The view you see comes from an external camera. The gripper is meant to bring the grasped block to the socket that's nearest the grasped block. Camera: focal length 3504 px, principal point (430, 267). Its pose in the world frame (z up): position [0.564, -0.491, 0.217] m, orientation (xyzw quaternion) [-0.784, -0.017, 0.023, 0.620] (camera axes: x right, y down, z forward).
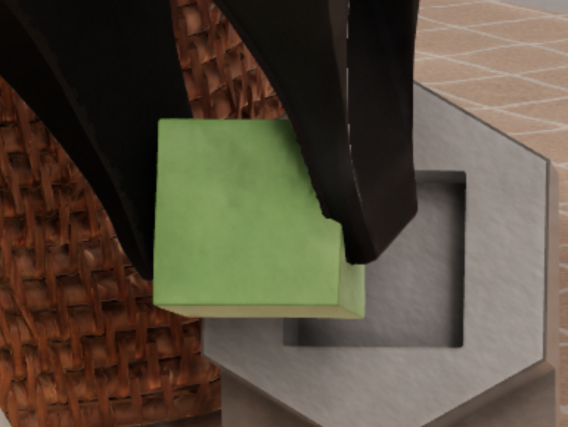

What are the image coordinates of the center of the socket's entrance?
(374, 257)

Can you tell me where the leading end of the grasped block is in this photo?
(276, 229)

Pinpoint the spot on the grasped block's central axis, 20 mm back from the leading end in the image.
(260, 218)

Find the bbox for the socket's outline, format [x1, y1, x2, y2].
[282, 168, 466, 348]

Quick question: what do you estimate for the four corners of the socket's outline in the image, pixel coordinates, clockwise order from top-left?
(286, 168), (466, 170), (463, 348), (282, 346)

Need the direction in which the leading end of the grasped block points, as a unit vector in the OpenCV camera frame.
[0.11, 0.09, 0.99]

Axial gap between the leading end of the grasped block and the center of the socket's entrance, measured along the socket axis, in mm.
Unclear from nearly end-on: probably 23 to 94 mm. A side view would help.

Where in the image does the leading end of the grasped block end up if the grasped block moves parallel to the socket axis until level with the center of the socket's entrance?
(307, 251)

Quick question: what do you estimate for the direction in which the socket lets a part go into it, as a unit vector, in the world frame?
[0.06, 0.94, -0.32]

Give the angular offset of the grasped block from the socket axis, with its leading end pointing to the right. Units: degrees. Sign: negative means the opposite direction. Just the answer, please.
0

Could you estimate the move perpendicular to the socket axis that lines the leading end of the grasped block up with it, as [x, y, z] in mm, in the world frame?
[13.6, -1.2, -1.1]

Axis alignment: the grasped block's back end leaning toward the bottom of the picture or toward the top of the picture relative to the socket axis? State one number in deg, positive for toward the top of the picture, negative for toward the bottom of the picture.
0

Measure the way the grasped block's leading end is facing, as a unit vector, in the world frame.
[0.05, 0.95, -0.32]

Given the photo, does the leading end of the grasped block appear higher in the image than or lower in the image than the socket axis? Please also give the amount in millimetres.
1.5 mm higher

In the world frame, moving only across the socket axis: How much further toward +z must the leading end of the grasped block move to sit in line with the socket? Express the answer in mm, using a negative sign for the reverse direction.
-1.1
